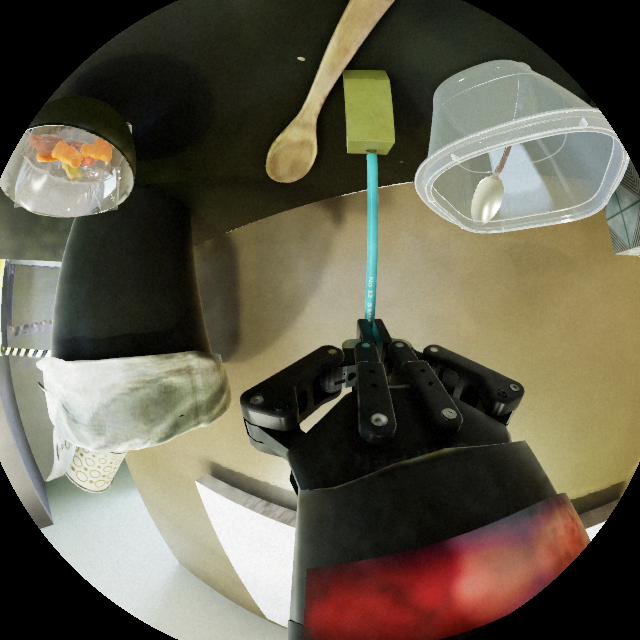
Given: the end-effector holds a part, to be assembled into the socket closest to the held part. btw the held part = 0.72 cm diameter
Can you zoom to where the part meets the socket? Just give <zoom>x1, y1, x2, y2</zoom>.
<zoom>330, 110, 430, 210</zoom>
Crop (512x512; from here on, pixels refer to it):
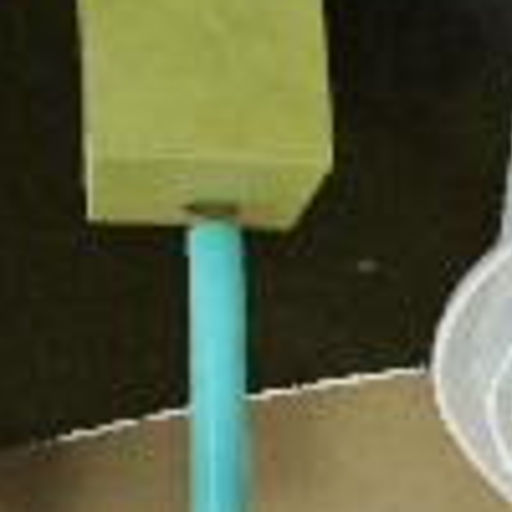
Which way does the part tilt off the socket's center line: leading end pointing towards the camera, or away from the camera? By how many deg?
away, 9°
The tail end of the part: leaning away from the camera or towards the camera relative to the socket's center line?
towards
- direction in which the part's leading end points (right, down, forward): [0.01, -0.97, -0.25]
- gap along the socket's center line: 4 mm
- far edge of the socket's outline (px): (212, 216)
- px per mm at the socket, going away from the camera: 2.0
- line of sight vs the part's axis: 65°
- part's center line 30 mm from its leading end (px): (219, 426)
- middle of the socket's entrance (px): (212, 208)
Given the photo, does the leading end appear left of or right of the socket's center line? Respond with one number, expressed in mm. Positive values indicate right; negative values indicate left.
0
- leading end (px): (214, 228)
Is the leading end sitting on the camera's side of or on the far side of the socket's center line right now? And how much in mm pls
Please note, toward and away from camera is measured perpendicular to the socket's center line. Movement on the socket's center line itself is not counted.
Can't tell exactly from this view: probably between 7 mm to the camera's side and 4 mm to the far side. A closer look or another angle would help.
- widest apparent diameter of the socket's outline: 57 px
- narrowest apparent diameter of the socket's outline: 15 px
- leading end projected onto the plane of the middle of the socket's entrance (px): (213, 203)
